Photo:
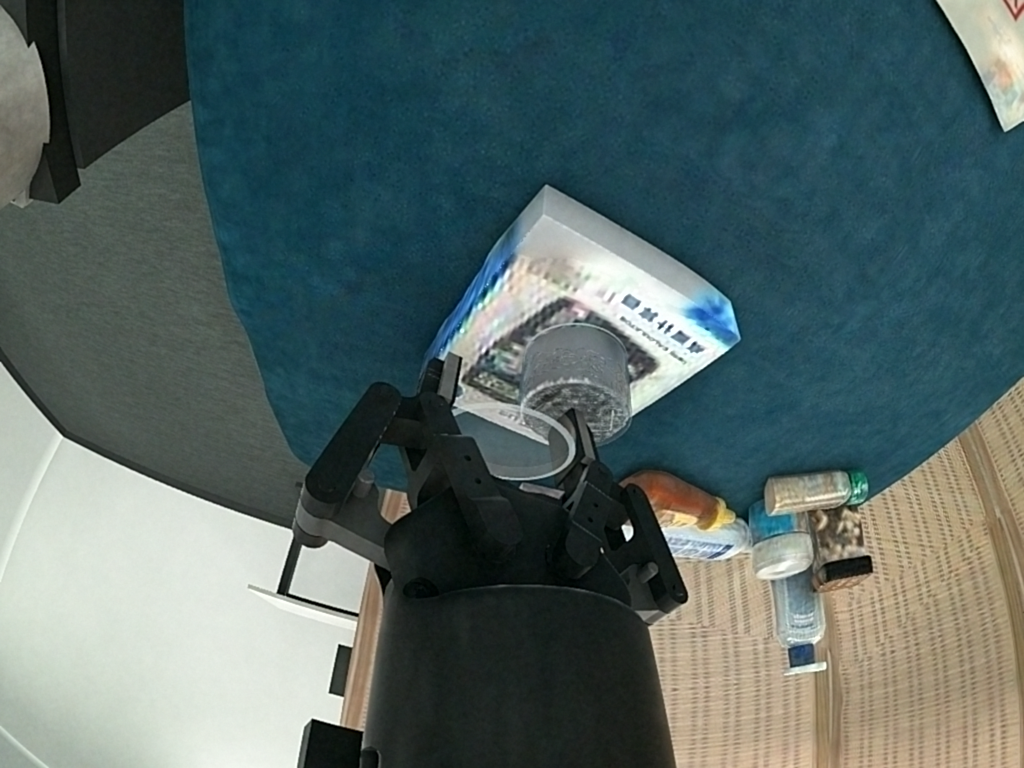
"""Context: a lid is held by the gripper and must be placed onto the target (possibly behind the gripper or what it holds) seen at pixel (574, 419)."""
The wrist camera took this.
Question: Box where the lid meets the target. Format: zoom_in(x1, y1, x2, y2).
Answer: zoom_in(290, 190, 690, 590)
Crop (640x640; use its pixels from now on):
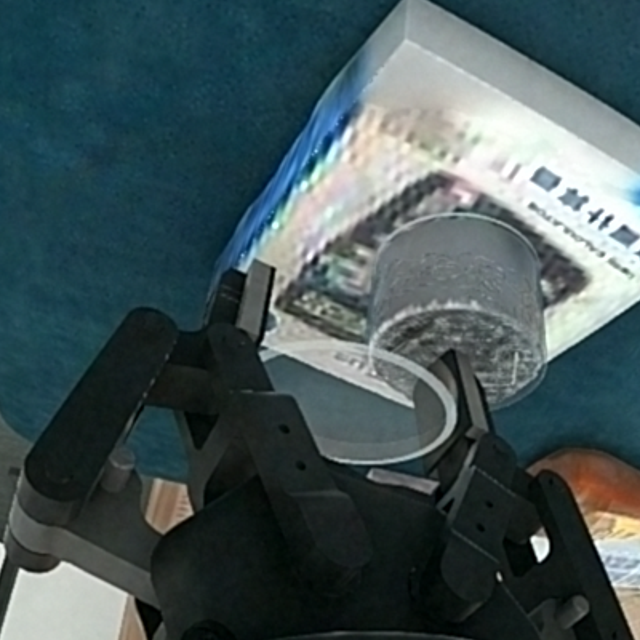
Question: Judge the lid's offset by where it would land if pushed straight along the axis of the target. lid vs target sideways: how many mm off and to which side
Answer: 30.4 mm, left
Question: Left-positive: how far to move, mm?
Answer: -30.4 mm
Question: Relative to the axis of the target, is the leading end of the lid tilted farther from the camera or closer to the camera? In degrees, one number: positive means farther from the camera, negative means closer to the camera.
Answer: +1
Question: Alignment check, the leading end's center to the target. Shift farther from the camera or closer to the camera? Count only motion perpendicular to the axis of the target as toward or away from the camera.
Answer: Farther
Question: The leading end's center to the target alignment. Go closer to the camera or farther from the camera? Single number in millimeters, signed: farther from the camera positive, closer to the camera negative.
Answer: +19.4
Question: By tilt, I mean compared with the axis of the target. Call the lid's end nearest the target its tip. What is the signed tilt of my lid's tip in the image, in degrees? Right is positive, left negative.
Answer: 2°
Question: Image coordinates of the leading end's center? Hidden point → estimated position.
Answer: (347, 389)
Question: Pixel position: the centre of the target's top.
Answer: (454, 367)
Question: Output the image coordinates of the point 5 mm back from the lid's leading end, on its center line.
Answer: (344, 405)
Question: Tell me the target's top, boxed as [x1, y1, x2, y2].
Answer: [362, 308, 547, 415]
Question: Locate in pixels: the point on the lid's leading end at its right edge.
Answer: (457, 400)
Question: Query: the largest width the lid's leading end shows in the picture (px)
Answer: 219
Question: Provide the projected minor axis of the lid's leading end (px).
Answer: 121
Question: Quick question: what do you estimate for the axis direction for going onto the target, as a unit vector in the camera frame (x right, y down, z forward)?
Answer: [0.10, -0.77, 0.63]
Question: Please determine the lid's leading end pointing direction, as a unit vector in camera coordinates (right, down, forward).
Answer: [0.14, -0.76, 0.63]
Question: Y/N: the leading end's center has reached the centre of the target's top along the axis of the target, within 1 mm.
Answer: No
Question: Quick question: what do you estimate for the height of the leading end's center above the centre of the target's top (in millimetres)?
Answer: 23.5
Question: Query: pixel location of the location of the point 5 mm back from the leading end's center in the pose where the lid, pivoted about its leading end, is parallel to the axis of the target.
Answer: (345, 405)
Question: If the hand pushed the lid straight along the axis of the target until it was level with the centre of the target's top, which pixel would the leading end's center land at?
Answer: (356, 321)
